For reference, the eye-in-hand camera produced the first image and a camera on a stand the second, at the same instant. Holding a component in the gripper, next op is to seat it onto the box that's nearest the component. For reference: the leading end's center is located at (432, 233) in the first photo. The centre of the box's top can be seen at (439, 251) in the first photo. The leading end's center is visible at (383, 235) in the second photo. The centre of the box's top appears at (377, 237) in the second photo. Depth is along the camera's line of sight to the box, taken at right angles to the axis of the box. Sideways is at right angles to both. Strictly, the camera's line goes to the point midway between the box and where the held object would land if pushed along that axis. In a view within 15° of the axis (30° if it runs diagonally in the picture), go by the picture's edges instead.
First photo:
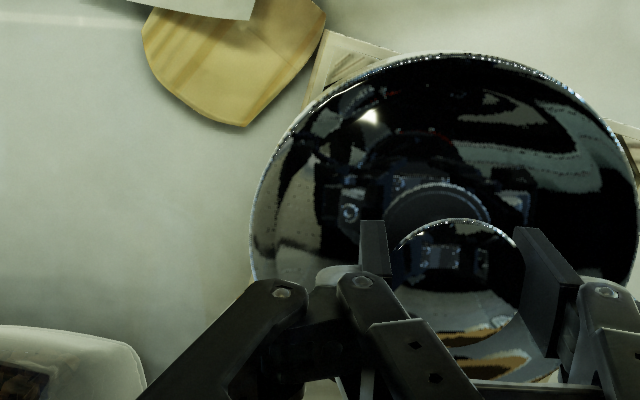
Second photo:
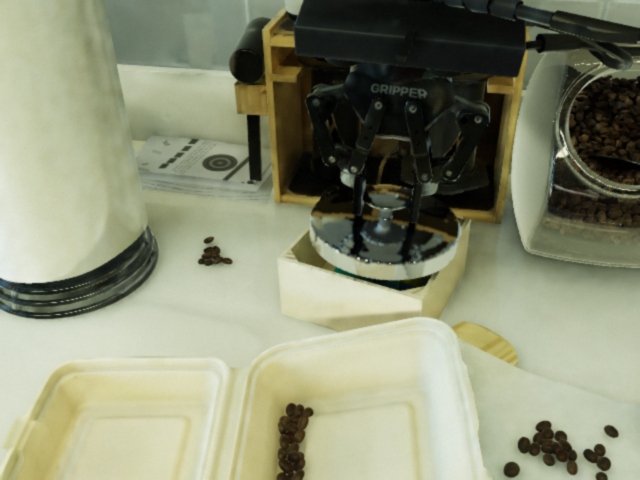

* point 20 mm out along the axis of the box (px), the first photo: (451, 274)
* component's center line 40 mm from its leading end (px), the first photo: (453, 287)
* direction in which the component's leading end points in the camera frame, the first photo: [0.05, -0.33, 0.94]
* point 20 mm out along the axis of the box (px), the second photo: (378, 218)
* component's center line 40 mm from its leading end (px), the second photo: (387, 195)
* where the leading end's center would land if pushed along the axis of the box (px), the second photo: (382, 245)
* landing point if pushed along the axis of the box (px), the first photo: (426, 222)

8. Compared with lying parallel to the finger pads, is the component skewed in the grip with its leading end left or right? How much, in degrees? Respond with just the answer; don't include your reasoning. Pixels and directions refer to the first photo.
0 degrees

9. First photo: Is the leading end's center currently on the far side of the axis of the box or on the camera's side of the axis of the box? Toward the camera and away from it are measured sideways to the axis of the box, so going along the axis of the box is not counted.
camera's side

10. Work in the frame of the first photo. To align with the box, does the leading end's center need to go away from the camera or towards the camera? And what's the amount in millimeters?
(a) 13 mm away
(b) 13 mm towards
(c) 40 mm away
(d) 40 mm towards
a

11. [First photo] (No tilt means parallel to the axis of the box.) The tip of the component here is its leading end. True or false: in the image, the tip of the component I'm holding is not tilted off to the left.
True

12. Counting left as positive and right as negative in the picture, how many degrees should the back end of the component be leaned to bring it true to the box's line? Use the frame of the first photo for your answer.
-4°

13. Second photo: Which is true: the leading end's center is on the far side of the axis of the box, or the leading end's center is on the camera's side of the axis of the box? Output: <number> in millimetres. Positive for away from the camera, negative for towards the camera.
-12

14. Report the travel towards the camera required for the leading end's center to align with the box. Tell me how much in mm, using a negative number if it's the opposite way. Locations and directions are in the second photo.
-12

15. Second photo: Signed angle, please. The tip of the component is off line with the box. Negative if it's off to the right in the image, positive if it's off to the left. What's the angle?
3°

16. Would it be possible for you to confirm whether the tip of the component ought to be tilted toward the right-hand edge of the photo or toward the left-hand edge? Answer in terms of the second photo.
It ought to be tilted toward the right-hand edge.
